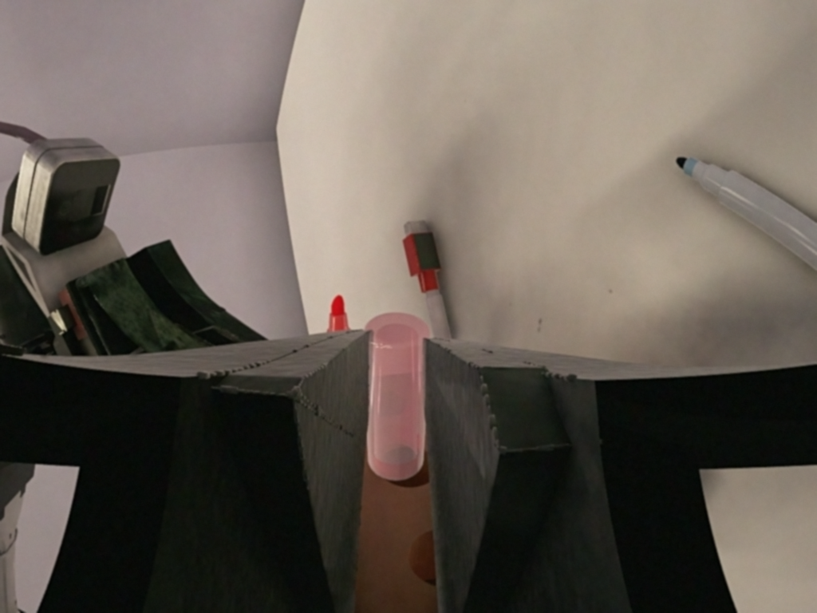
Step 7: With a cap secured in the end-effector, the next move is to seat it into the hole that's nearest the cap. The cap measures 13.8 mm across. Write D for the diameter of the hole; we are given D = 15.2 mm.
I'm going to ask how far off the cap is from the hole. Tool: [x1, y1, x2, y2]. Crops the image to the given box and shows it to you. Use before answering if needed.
[290, 300, 580, 590]
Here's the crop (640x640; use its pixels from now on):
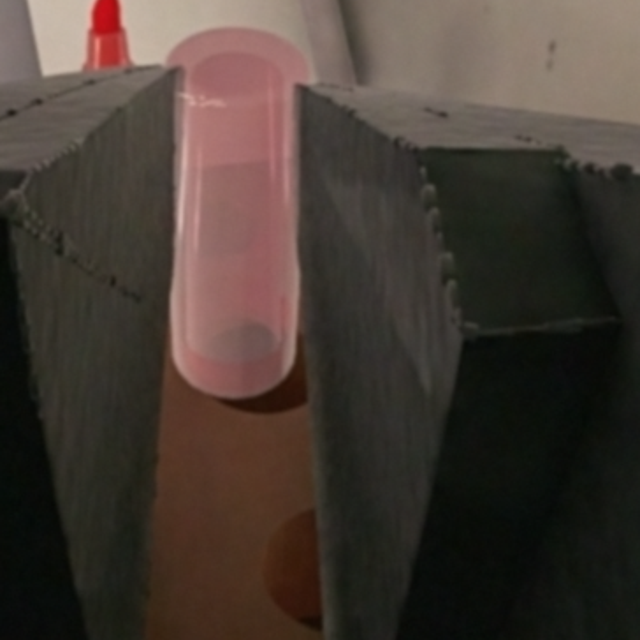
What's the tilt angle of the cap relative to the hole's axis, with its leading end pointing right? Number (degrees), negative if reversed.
0
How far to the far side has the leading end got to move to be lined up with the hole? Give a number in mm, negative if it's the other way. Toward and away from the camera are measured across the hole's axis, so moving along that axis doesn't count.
0.2
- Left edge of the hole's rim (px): (196, 364)
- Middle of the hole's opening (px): (262, 366)
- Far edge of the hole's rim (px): (263, 323)
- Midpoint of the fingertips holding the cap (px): (237, 72)
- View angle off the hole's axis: 46°
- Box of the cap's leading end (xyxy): [173, 306, 294, 398]
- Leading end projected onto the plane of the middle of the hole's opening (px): (233, 367)
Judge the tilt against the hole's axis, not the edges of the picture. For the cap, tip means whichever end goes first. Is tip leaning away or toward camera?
away
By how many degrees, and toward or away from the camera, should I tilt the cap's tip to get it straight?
7 degrees, toward the camera.
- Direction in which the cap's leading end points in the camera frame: [-0.03, 0.88, 0.48]
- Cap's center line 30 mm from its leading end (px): (235, 141)
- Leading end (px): (233, 350)
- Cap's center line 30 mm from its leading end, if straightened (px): (237, 119)
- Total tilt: 7°
